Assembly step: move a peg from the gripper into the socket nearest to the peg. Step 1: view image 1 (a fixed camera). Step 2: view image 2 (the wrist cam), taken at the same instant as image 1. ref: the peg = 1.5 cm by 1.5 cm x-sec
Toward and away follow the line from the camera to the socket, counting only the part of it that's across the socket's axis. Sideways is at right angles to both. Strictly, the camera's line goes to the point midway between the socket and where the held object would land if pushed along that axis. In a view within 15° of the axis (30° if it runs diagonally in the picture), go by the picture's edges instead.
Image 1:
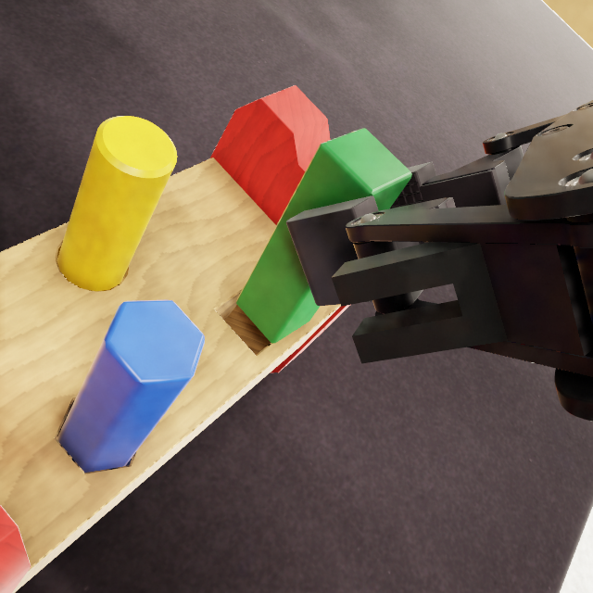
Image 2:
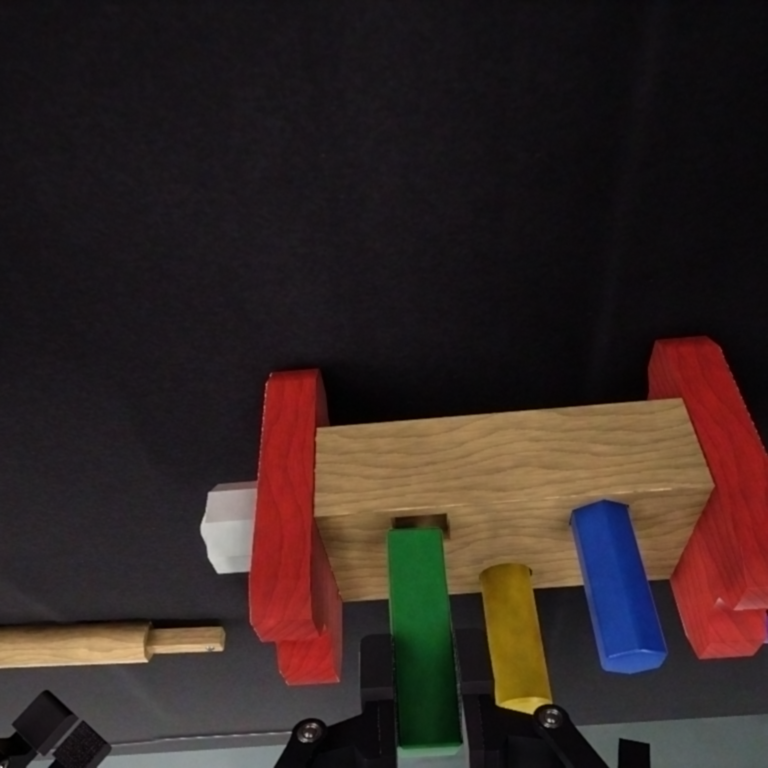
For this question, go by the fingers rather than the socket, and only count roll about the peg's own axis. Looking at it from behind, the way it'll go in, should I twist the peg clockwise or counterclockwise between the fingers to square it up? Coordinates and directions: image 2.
counterclockwise
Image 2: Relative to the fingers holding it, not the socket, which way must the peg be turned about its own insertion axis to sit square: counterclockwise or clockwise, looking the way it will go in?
Counterclockwise
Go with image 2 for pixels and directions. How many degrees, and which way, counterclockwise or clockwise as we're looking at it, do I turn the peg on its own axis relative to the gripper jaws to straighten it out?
3 degrees counterclockwise
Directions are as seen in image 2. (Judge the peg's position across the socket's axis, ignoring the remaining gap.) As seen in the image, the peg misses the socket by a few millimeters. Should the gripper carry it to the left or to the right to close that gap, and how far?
To the right, 2 mm
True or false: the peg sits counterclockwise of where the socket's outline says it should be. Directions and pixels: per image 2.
False.
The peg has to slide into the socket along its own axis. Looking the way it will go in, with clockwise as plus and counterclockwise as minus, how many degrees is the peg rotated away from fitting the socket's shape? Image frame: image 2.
+5°
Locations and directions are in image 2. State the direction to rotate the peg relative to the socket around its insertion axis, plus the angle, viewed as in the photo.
counterclockwise, 5°
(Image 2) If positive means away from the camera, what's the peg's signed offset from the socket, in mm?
-2 mm
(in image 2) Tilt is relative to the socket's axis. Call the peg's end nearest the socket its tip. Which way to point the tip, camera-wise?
Away from the camera.
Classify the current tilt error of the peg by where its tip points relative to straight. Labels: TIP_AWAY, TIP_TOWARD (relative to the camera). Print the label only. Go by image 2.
TIP_TOWARD
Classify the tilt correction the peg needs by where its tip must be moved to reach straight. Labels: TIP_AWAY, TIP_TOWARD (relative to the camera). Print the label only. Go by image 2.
TIP_AWAY
